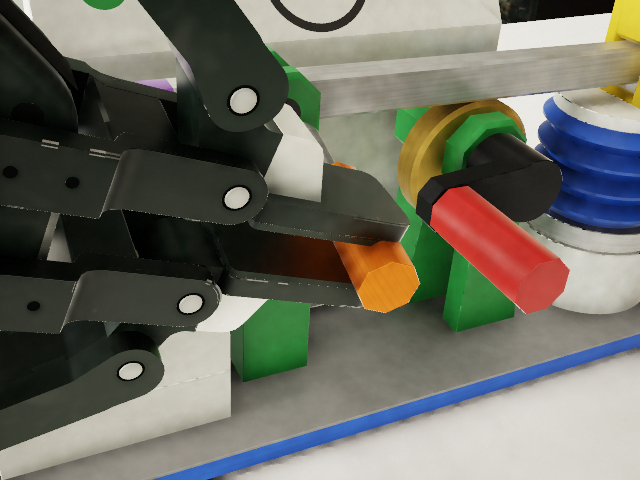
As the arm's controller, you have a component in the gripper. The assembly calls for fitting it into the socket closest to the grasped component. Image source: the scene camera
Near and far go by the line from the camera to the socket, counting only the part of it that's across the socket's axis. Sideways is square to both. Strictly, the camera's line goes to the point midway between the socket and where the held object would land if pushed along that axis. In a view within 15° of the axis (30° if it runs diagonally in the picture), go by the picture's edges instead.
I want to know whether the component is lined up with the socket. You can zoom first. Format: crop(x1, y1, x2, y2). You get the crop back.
crop(260, 80, 370, 190)
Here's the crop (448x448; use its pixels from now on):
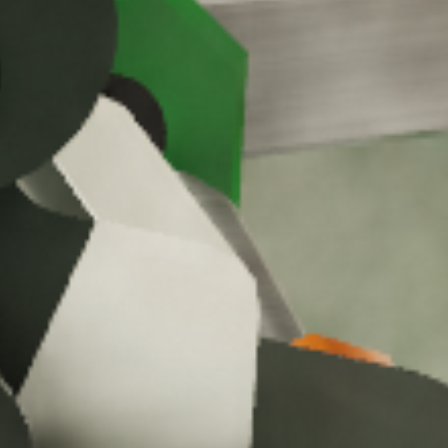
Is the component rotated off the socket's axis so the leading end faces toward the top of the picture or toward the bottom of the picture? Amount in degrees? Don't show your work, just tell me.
Up, 9°
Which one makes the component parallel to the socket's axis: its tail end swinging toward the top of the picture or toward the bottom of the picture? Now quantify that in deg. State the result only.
Up, 9°
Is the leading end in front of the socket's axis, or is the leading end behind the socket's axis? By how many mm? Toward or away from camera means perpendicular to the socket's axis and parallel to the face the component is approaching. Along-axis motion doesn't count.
Behind, 6.4 mm
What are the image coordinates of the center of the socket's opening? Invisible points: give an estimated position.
(96, 145)
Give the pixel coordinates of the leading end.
(176, 188)
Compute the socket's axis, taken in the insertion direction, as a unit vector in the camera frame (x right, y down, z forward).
[-0.41, -0.50, 0.76]
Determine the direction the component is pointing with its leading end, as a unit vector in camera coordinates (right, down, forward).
[-0.26, -0.57, 0.78]
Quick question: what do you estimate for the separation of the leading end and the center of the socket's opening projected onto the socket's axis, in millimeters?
1.1 mm
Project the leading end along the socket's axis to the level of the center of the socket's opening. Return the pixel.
(170, 182)
